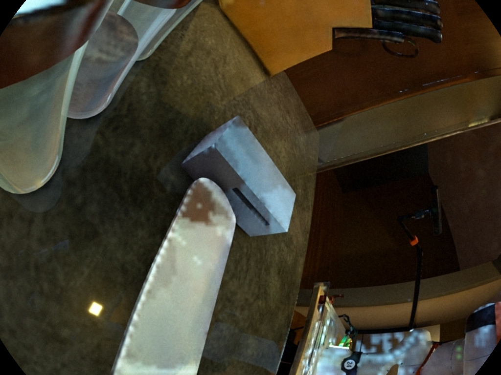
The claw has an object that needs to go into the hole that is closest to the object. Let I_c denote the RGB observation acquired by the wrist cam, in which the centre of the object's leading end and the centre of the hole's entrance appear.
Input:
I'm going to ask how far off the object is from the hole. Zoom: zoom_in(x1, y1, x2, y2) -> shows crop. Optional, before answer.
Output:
zoom_in(50, 60, 360, 370)
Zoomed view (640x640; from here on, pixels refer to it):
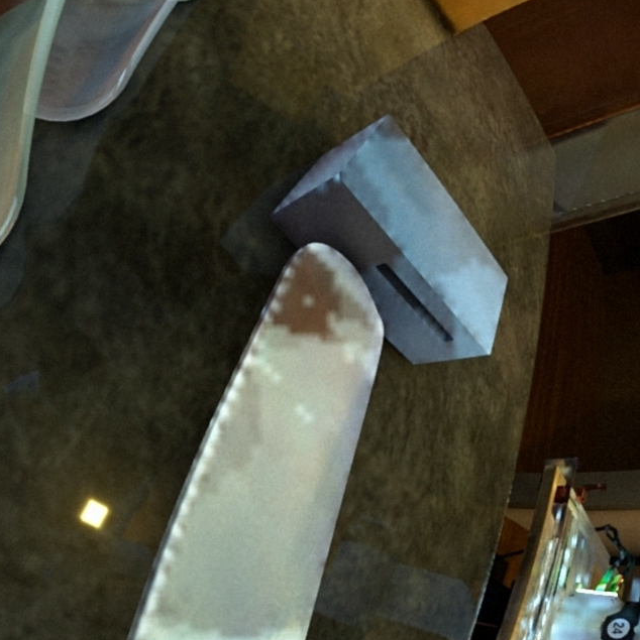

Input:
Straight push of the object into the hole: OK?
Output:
Not yet. Swing the object's rear end 6° to the left and 22° further from the camera, pivoting on its leading end. Twist it 2° anticlockwise, as seen from its rear end. Shift the object 23 mm to the right and 4 mm further from the camera. Then guide it straight in.

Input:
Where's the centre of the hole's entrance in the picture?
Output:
(417, 305)

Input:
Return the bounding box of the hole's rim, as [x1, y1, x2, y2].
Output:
[374, 262, 454, 342]

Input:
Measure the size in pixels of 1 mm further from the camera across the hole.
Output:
1.8

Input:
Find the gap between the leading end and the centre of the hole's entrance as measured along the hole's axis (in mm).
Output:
2 mm

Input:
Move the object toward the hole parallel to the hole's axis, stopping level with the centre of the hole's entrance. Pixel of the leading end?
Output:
(355, 267)
